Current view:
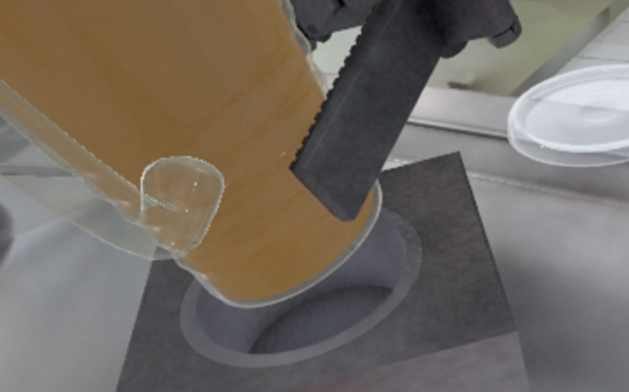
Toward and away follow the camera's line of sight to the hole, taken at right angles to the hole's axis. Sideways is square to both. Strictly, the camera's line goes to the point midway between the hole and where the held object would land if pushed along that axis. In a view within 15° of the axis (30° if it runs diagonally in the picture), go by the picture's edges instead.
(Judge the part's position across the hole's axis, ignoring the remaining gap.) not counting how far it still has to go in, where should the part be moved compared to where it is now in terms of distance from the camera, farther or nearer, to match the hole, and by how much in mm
nearer, 7.7 mm
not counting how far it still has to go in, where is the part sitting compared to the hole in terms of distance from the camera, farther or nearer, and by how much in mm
farther, 7.7 mm
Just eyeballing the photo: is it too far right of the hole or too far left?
It's too far right.
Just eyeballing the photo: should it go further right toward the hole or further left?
It should go further left.
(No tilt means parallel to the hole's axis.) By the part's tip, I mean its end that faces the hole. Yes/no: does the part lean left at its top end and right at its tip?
yes
